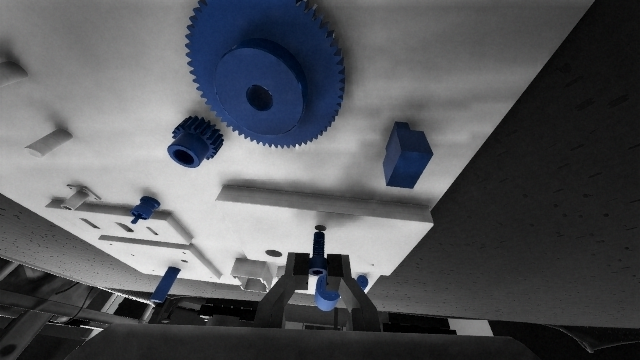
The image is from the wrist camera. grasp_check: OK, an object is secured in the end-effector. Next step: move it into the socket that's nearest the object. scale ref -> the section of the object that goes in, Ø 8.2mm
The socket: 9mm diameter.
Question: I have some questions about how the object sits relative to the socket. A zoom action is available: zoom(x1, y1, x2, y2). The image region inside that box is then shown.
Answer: zoom(270, 190, 370, 290)
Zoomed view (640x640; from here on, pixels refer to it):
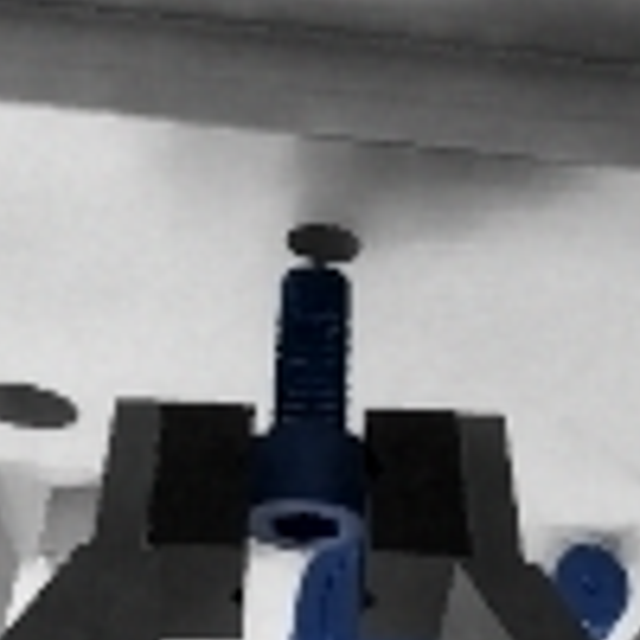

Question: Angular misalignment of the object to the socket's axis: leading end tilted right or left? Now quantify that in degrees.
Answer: left, 4°

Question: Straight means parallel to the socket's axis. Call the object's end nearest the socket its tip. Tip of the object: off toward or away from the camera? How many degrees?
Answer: Away, 5°

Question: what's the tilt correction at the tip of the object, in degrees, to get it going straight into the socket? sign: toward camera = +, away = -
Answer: +5°
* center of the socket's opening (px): [324, 245]
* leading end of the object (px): [315, 281]
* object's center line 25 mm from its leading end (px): [306, 494]
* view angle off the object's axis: 58°
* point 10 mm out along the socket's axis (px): [315, 324]
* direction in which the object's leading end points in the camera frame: [0.03, -0.68, 0.74]
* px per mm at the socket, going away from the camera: 4.3
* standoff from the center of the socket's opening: 3.9 mm
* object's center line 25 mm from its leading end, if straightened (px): [290, 501]
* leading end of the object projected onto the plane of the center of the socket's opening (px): [319, 251]
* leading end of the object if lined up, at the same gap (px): [320, 275]
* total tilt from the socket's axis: 6°
